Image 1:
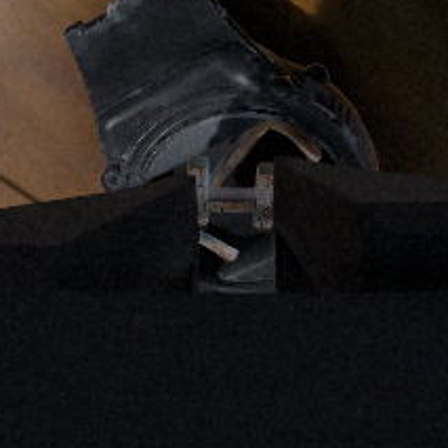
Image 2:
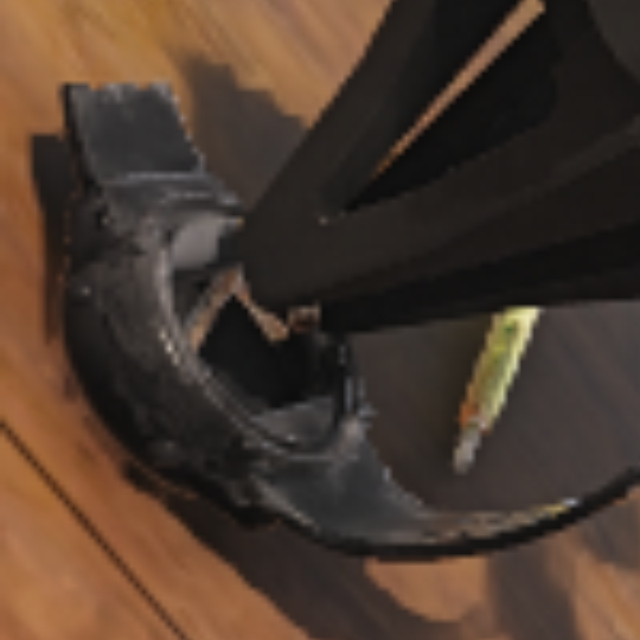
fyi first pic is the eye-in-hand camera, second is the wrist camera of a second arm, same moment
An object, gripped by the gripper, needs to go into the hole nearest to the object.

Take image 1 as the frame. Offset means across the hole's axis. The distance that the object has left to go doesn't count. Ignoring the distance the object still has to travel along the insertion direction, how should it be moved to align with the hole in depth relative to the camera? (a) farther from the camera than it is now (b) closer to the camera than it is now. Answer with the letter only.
a
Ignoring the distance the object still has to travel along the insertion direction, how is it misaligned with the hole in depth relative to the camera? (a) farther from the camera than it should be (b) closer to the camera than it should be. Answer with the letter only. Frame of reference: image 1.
b
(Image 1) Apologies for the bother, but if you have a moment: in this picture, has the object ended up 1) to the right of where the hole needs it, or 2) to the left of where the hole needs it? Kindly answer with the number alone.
2
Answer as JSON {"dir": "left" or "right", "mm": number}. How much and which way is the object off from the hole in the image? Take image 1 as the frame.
{"dir": "left", "mm": 2}
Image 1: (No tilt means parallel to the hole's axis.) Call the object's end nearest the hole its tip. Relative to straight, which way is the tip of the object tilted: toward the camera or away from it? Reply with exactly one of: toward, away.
toward
